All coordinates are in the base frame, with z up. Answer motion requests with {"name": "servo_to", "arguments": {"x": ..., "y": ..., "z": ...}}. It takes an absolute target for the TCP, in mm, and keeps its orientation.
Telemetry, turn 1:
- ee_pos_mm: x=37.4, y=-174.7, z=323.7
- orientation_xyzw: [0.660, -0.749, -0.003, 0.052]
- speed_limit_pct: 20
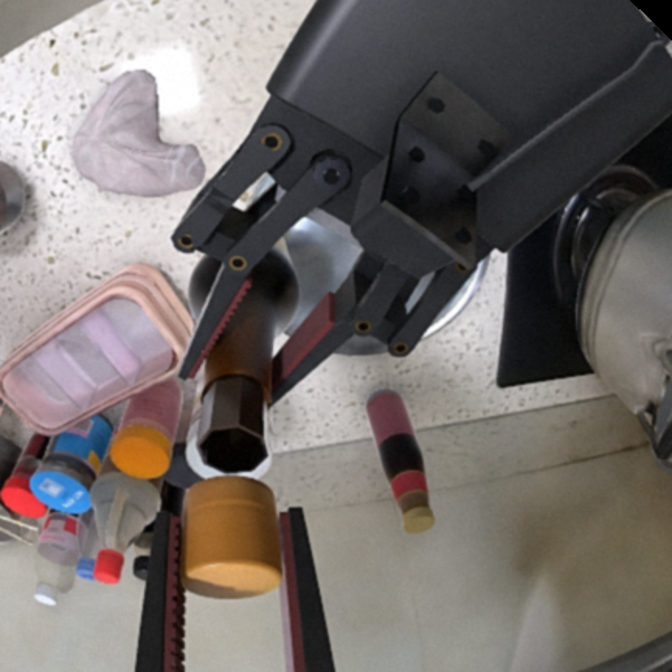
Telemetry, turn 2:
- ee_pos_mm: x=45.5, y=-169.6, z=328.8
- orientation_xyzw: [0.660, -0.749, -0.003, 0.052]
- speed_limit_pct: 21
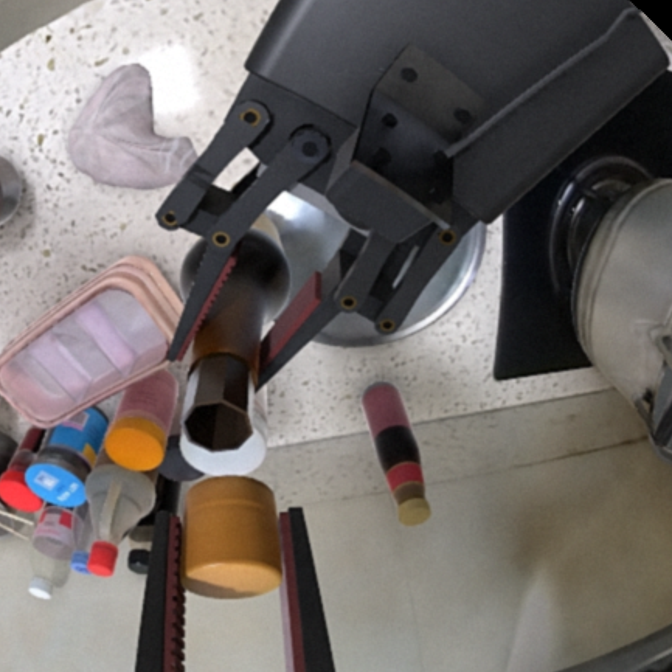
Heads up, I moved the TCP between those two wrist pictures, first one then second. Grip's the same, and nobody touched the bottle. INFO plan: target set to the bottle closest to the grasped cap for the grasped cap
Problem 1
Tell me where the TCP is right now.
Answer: x=45.5, y=-169.6, z=328.8
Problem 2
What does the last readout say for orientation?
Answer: [0.660, -0.749, -0.003, 0.052]
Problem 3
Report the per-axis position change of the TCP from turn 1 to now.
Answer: x=8.1, y=5.1, z=5.1
